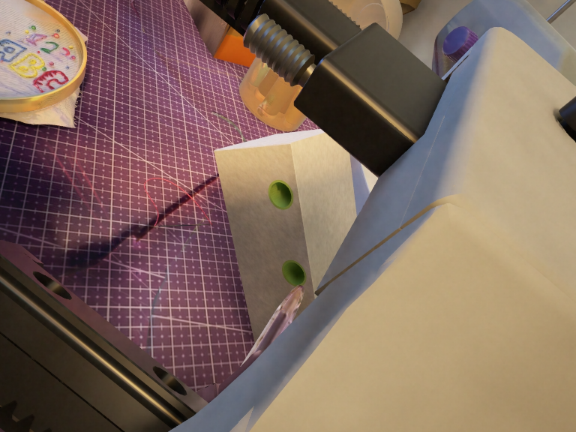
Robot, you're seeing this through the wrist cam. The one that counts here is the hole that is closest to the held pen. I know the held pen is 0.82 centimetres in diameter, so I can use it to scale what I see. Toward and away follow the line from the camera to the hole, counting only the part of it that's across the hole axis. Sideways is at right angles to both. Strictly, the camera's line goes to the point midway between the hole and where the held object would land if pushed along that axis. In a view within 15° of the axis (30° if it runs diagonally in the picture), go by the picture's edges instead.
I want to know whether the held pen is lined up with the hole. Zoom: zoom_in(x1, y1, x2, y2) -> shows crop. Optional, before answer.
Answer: zoom_in(250, 250, 360, 360)
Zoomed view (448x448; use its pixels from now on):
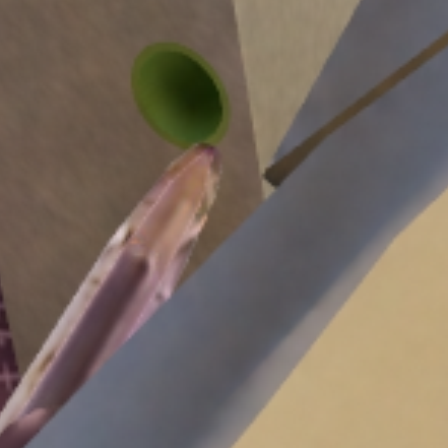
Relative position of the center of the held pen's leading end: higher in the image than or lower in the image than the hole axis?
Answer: Lower
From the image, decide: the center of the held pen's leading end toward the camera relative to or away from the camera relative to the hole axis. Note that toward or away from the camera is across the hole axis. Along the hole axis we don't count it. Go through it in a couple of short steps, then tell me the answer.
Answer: Leading end at (212, 147), hole at (179, 96)
Gap along the axis ≈ 3.2 mm
Pushed straight in, it lands at (227, 134)
Its miss has a component of 14.3 px toward the camera
Scale that way ≈ 6.37 px/mm
Offset = 14.3 / 6.37 = 2.2 mm
Answer: Toward
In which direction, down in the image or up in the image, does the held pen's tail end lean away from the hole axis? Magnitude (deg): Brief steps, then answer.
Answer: Leading end at (212, 147)
30 mm back along its center line: (85, 358)
If it were straight, that would be at (45, 289)
The difference has a component of 80.9 px down in the image
At about 10.52 px/mm, that's 80.9 / 10.52 = 7.7 mm
Its tail end leans asin(7.7 / 30) = 15° that way, so its leading end points up in the image
Answer: Down, 15°
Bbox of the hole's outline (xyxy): [138, 50, 222, 142]
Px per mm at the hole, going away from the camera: 6.3
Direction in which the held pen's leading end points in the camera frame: [0.44, -0.56, 0.71]
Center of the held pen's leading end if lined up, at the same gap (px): (163, 109)
